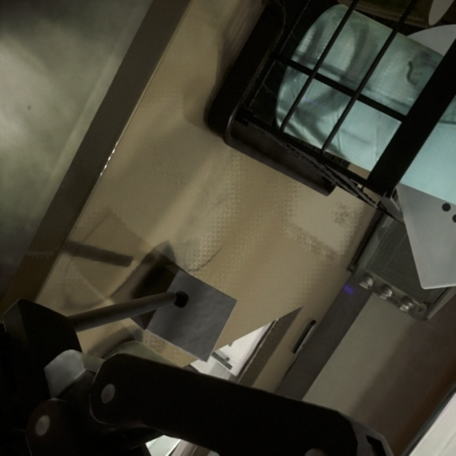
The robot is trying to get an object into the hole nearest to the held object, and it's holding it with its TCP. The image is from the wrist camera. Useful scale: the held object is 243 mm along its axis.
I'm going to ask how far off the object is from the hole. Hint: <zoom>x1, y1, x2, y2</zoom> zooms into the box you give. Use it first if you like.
<zoom>120, 250, 220, 350</zoom>
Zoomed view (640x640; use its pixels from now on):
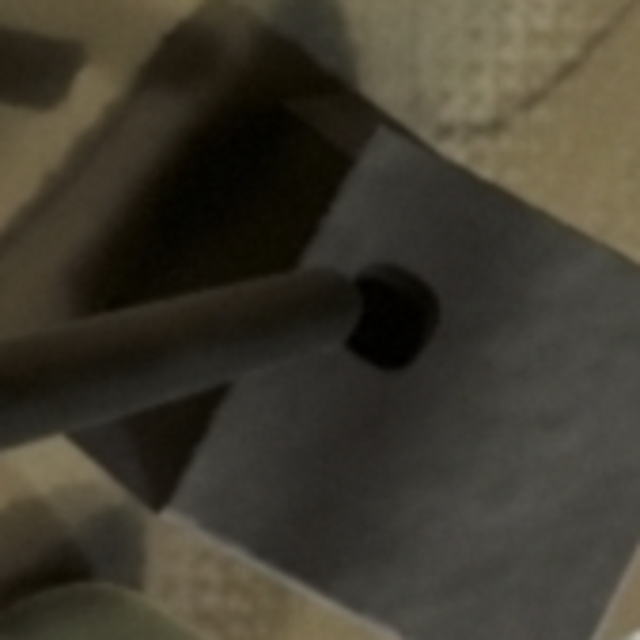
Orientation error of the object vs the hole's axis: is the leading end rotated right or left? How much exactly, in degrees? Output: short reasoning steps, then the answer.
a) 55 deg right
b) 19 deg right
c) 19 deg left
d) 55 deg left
Leading end at [327, 306]
50 mm back along its center line: [168, 349]
If it were straight, that would be at [369, 252]
The difference has a component of 195.8 px left
At about 11.88 px/mm, that's 195.8 / 11.88 = 16.5 mm
Its back end leans asin(16.5 / 50) = 19° that way, so its leading end points right
=> b
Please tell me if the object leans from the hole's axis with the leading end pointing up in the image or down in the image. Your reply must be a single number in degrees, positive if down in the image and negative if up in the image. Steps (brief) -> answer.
Leading end at [327, 306]
50 mm back along its center line: [168, 349]
If it were straight, that would be at [369, 252]
The difference has a component of 96.7 px down in the image
At about 11.94 px/mm, that's 96.7 / 11.94 = 8.1 mm
Its back end leans asin(8.1 / 50) = 9° that way, so its leading end points up in the image
=> -9
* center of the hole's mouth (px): [387, 315]
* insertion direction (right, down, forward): [-0.19, 0.23, 0.95]
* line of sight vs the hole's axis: 7 deg
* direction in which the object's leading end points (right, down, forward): [0.15, 0.08, 0.99]
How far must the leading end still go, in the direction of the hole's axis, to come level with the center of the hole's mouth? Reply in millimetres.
Can't tell exactly when looking along the axis: probably 0 to 25 mm. A side view would help.
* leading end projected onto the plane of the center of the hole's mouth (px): [321, 314]
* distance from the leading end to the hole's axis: 6.9 mm
